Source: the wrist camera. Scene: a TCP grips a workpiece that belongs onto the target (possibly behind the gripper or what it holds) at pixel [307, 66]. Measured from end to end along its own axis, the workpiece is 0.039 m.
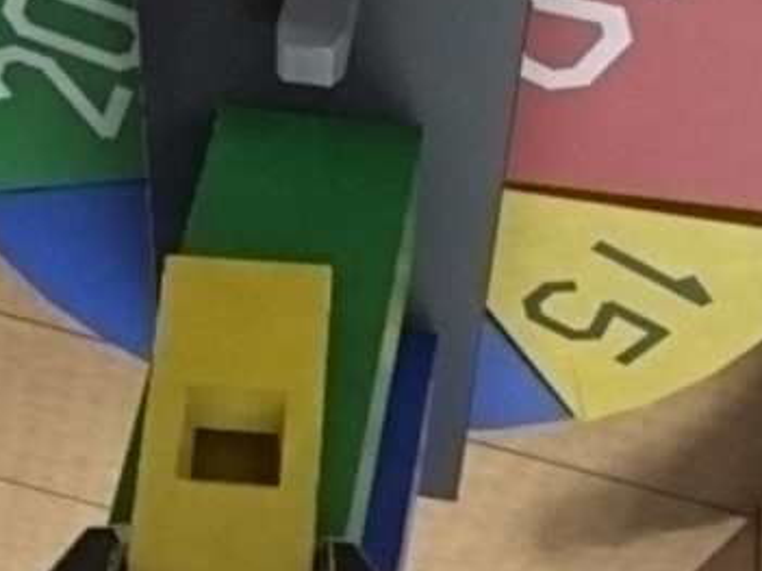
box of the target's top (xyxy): [277, 41, 337, 91]
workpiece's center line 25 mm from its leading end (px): (223, 553)
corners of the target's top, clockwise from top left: (277, 41), (337, 48), (336, 91), (277, 84)
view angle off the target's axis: 45°
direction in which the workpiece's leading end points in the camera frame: [0.12, -0.81, 0.58]
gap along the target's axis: 31 mm
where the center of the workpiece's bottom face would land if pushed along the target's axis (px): (306, 62)
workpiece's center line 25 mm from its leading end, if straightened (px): (188, 550)
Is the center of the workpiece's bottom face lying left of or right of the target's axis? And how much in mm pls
0 mm
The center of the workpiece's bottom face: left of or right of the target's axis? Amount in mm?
0 mm
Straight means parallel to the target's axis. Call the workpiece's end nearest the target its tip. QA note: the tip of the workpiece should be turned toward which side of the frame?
Right
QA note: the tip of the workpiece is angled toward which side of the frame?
Left
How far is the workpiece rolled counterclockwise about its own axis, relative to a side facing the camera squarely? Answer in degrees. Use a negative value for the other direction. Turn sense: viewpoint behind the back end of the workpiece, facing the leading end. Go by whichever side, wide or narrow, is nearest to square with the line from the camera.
2
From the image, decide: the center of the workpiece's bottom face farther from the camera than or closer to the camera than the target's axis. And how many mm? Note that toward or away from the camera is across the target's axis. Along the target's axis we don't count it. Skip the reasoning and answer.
closer, 1 mm
